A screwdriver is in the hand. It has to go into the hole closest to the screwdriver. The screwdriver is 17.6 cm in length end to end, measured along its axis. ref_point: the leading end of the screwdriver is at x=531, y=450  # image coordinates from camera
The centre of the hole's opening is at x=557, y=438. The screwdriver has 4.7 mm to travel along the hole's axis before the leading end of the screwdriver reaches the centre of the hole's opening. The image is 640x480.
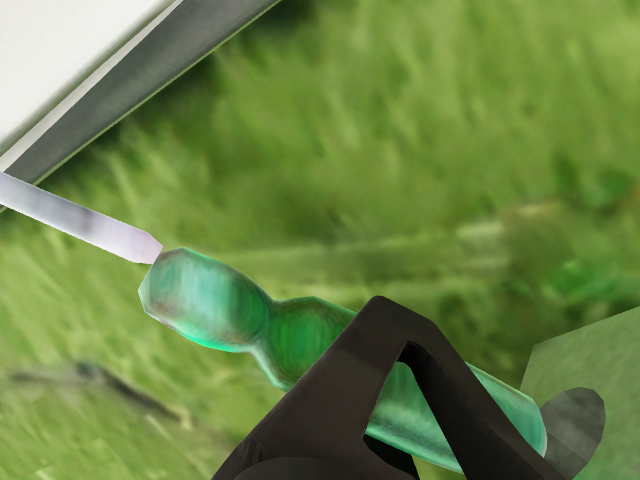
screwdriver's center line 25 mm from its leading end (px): x=424, y=402
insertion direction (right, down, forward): [0.78, 0.60, 0.14]
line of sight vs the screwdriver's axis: 57.5 degrees

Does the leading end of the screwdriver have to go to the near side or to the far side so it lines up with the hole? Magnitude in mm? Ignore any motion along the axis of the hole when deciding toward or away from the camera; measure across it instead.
2.8 mm to the far side
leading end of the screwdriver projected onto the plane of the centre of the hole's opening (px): x=548, y=463
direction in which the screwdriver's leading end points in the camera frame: [0.88, 0.43, 0.17]

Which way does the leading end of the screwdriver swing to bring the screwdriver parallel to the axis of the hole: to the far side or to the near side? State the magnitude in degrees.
1.6 degrees to the near side

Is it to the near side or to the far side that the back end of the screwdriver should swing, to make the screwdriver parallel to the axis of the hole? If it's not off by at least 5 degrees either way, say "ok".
ok

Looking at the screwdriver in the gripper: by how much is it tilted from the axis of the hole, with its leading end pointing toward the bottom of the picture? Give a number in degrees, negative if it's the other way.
-11.4

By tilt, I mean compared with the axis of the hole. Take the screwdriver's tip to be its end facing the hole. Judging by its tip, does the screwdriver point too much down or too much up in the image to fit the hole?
up

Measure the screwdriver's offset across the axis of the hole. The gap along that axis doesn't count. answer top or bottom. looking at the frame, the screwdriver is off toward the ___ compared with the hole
bottom
